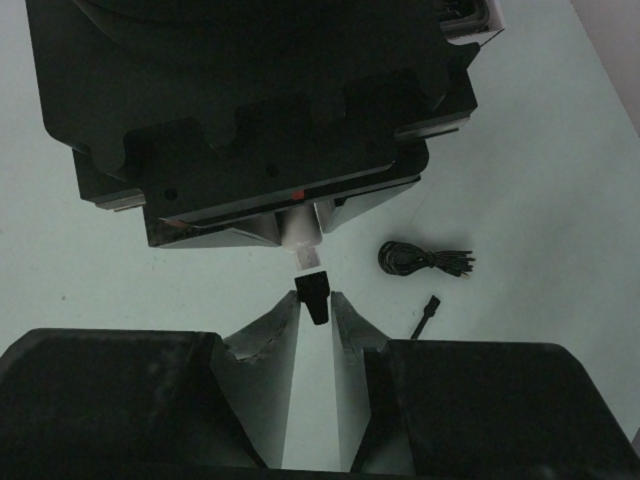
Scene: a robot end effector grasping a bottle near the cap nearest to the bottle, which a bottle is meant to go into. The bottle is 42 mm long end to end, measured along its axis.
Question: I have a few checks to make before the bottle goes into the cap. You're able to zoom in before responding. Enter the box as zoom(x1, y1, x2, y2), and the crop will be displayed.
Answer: zoom(280, 190, 380, 290)
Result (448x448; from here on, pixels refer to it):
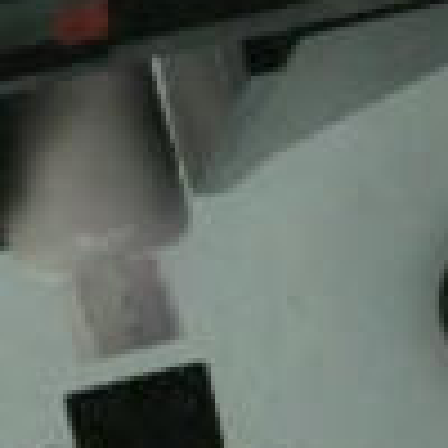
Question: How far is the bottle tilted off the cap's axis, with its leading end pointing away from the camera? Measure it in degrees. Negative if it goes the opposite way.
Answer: 0
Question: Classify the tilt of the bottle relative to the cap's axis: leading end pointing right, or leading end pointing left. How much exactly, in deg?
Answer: right, 1 deg
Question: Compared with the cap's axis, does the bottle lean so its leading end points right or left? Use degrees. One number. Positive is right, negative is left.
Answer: 1
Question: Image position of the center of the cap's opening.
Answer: (134, 377)
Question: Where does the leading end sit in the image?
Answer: (132, 352)
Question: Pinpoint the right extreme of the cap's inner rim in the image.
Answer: (194, 362)
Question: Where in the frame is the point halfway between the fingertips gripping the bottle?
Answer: (69, 98)
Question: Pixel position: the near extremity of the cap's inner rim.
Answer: (134, 378)
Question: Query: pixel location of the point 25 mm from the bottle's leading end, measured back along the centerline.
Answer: (75, 130)
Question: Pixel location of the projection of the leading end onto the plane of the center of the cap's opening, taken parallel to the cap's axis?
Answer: (138, 376)
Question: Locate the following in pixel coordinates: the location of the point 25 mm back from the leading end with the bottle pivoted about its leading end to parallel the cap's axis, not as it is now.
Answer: (79, 128)
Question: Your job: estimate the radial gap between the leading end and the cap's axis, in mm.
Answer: 1 mm
